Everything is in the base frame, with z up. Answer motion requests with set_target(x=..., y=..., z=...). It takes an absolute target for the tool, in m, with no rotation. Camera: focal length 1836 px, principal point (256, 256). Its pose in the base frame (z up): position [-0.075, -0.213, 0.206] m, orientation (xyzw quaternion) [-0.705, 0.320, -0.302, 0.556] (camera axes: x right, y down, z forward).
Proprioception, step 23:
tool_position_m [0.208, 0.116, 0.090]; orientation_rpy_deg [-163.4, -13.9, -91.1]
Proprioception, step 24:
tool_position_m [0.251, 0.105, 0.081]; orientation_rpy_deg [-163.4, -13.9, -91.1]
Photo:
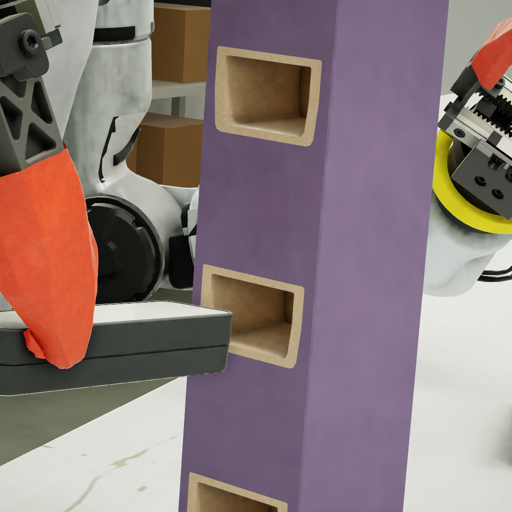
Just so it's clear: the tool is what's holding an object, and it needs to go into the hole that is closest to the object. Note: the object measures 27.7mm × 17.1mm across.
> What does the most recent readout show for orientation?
[-163.4, -13.9, -91.1]
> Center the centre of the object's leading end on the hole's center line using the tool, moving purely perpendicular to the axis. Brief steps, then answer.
Now at [0.251, 0.105, 0.081]
Move by [0.000, 0.001, 0.002]
x: 0.251 + 0.000 = 0.251
y: 0.105 + 0.001 = 0.106
z: 0.081 + 0.002 = 0.083
Answer: set_target(x=0.251, y=0.106, z=0.083)
